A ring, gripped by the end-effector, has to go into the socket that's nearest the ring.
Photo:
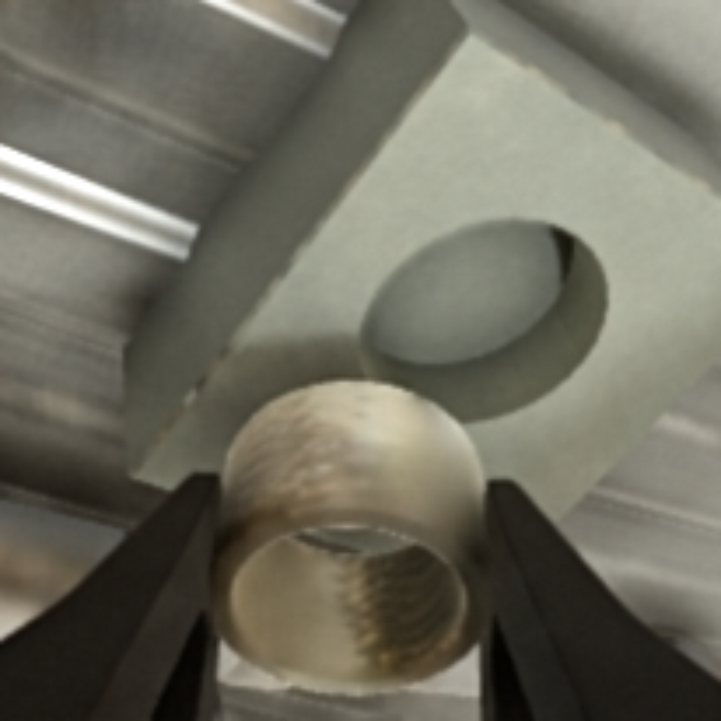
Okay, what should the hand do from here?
Swing the ring's rear end 11° right and 9° away from the camera, pivoting on its leading end. Move the ring 20.8 mm right and 4.7 mm towards the camera. Then slide it straight in.
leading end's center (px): [353, 480]
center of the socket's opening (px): [487, 328]
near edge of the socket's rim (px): [458, 228]
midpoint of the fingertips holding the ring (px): [352, 518]
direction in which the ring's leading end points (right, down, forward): [0.01, -0.46, 0.89]
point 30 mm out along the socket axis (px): [573, 512]

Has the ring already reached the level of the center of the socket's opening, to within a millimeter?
no
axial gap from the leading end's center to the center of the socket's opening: 11.4 mm
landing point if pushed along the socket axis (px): [335, 413]
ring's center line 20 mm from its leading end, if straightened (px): [392, 618]
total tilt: 14°
